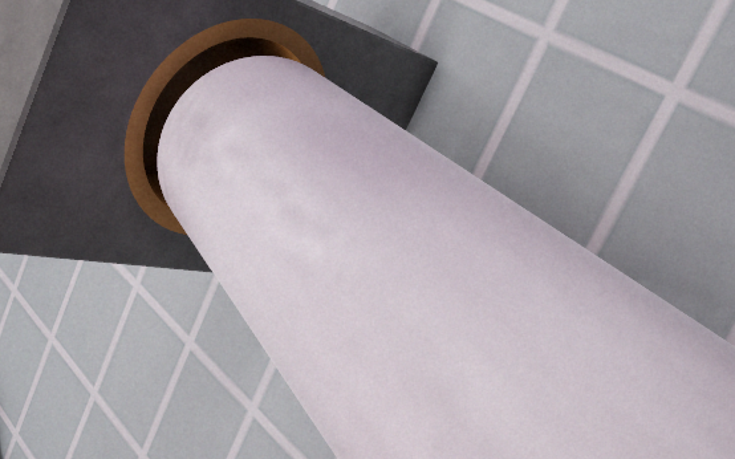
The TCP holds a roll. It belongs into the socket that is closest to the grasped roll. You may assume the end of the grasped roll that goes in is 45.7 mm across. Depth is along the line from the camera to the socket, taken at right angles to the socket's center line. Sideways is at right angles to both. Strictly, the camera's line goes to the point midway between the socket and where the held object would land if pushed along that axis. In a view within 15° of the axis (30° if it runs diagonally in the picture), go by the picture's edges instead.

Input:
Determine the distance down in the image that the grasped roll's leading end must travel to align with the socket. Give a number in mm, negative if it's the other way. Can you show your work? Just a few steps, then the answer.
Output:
Leading end at (256, 153), socket at (234, 132)
Gap along the axis ≈ 10.4 mm
Pushed straight in, it lands at (231, 134)
Its miss has a component of 2.9 px down in the image
Scale that way ≈ 4.26 px/mm
Offset = 2.9 / 4.26 = 0.7 mm
=> -0.7
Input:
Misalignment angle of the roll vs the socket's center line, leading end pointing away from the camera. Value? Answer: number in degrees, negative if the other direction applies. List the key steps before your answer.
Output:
If it were straight, the roll would be seen about 43° from end-on
It's seen about 27° from end-on
Its tail end leans 43 - 27 = 16° towards the camera, so its leading end points away from the camera
=> 16
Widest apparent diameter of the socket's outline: 198 px
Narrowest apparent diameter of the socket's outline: 152 px
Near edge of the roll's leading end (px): (180, 93)
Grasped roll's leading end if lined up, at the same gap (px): (258, 151)
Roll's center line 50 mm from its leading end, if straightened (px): (399, 261)
